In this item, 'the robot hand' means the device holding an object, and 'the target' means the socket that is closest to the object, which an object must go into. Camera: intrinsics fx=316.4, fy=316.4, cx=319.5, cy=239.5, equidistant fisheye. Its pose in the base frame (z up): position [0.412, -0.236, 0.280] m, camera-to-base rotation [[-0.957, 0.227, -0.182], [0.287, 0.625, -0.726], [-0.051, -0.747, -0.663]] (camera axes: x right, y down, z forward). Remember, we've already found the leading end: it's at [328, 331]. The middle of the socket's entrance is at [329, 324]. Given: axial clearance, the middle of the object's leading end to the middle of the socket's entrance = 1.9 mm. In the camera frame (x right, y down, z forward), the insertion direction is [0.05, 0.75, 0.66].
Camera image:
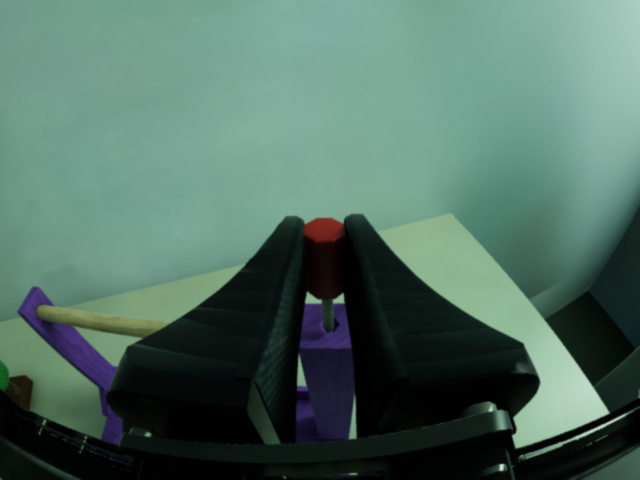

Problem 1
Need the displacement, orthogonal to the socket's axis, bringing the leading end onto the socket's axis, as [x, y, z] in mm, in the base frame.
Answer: [-1.5, -4.0, 0.0]
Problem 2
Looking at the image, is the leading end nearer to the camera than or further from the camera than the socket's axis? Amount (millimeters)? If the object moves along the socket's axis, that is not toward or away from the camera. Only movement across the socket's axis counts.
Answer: 4 mm nearer
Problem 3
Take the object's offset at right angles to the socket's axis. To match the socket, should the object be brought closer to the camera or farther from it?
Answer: Farther
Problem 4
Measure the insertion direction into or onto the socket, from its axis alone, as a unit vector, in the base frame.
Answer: [0.00, 0.00, -1.00]
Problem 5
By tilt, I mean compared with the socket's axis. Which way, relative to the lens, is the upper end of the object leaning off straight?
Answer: Away from the lens
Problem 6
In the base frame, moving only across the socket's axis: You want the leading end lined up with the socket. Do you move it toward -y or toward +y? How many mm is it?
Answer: 4 mm -y
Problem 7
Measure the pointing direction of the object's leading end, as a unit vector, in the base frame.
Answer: [0.03, 0.10, -0.99]
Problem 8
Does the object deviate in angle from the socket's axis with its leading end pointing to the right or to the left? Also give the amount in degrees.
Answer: 0°
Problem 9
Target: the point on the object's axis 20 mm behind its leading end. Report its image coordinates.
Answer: [327, 295]
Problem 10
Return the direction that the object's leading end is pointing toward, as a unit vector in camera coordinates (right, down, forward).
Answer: [0.05, 0.81, 0.58]
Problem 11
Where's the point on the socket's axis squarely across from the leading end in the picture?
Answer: [329, 322]
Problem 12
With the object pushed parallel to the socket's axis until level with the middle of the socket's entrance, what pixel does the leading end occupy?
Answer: [328, 333]
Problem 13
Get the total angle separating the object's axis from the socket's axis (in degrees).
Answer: 6
